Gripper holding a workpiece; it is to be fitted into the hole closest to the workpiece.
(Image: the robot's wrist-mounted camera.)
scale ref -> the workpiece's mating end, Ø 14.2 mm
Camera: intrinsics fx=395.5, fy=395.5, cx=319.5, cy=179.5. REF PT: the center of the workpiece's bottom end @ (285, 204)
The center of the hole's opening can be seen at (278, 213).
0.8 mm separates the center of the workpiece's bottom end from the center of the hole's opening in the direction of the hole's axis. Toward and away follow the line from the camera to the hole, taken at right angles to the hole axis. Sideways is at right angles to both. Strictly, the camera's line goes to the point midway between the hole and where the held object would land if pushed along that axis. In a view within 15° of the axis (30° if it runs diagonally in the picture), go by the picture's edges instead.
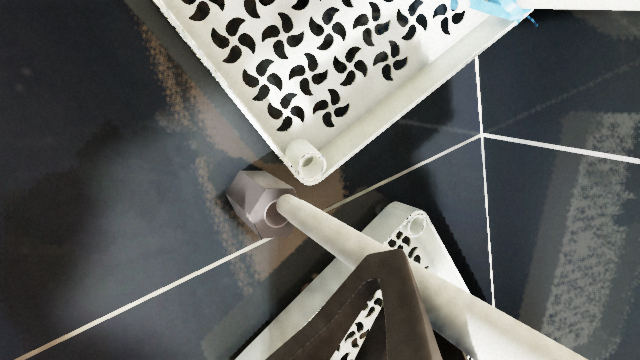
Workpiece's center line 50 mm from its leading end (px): (325, 229)
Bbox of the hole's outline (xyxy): [265, 200, 290, 226]
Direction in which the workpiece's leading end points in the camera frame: [-0.45, -0.19, 0.87]
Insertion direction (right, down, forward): [-0.49, -0.24, 0.84]
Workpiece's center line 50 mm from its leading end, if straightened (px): (329, 234)
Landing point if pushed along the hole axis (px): (285, 203)
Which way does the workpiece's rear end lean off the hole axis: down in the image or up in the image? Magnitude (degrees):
Up, 1°
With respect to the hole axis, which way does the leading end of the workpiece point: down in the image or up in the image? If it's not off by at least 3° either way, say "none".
none
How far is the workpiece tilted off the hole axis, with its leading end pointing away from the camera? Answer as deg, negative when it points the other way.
+4
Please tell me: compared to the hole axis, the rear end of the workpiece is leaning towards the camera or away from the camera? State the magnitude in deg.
Towards, 4°
